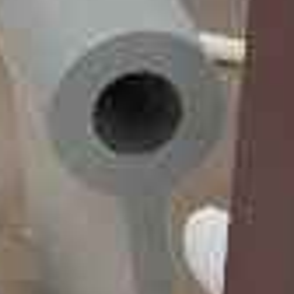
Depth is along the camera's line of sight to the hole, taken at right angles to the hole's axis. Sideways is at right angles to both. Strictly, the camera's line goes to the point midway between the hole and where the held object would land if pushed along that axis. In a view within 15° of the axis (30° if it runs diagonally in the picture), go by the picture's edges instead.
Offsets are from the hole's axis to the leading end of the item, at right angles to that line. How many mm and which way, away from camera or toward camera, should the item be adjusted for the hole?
2.2 mm toward the camera.
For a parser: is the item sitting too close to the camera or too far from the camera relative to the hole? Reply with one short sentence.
It is too far from the camera.
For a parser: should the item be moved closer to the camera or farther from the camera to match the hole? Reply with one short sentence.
It should be moved closer to the camera.
